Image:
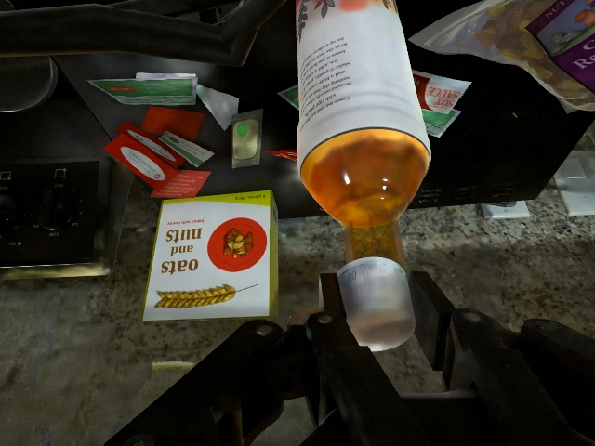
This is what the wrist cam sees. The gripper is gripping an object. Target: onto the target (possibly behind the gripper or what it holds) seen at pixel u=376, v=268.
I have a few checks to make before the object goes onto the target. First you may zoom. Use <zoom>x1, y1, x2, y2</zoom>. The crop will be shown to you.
<zoom>310, 240, 460, 390</zoom>
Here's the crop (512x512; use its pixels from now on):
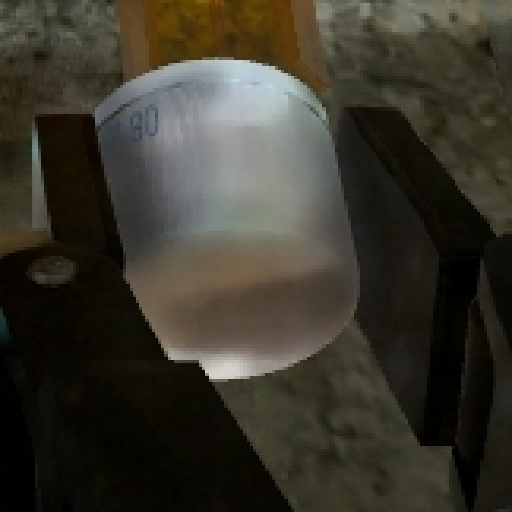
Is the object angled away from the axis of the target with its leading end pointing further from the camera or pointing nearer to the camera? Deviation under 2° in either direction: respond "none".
further
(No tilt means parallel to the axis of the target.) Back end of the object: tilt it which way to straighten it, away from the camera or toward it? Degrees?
Away from the camera, 19°
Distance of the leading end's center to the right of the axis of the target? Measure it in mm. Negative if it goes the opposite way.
-3.8
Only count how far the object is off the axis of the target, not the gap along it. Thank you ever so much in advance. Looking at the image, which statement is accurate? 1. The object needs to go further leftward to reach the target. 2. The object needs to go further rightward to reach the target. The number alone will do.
2
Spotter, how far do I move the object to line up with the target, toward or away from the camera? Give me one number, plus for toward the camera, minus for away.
-3.5 mm
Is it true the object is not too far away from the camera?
Yes
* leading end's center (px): (203, 145)
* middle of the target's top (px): (227, 98)
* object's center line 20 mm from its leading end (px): (223, 279)
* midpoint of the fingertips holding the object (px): (204, 187)
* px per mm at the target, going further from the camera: 3.1
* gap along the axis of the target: 7.4 mm
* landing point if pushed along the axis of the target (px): (196, 91)
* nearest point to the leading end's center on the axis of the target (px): (235, 151)
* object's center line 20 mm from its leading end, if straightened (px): (226, 304)
